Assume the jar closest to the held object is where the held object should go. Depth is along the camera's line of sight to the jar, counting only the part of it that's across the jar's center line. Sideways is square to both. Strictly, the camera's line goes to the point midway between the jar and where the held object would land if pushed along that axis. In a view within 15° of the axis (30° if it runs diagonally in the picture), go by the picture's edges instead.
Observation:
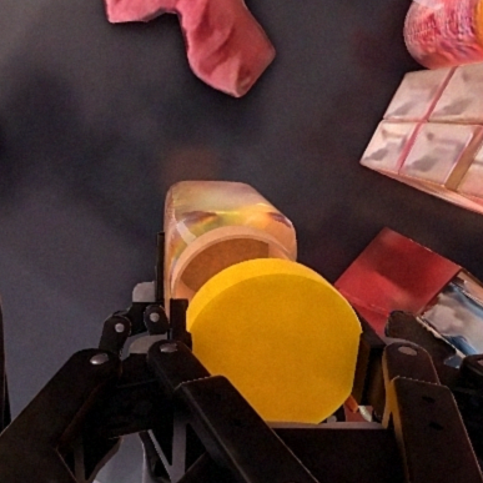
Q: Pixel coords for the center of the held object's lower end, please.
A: [263, 338]

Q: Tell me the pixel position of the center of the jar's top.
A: [238, 298]

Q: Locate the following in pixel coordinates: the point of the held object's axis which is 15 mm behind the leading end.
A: [273, 359]

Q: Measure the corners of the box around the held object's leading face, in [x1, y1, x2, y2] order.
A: [180, 258, 346, 410]

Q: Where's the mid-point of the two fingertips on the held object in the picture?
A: [254, 319]

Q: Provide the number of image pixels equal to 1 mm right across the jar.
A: 2.5

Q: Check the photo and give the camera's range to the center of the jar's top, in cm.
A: 17.6 cm

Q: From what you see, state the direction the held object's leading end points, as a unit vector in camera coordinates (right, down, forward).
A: [-0.01, -0.28, 0.96]

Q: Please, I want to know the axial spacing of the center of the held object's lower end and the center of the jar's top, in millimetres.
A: 25.1 mm

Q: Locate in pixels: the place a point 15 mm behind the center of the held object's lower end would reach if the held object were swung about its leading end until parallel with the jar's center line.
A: [274, 362]

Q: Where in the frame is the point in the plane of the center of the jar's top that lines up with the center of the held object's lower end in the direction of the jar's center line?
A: [250, 307]

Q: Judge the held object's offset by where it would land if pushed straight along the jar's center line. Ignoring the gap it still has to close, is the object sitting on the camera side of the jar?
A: No

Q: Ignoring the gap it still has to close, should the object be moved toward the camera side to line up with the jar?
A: Yes

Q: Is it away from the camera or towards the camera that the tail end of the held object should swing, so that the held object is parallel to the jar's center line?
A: away

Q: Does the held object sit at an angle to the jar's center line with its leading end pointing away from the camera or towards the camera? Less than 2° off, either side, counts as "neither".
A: away

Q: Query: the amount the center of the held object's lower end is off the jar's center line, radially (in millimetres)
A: 6.5 mm
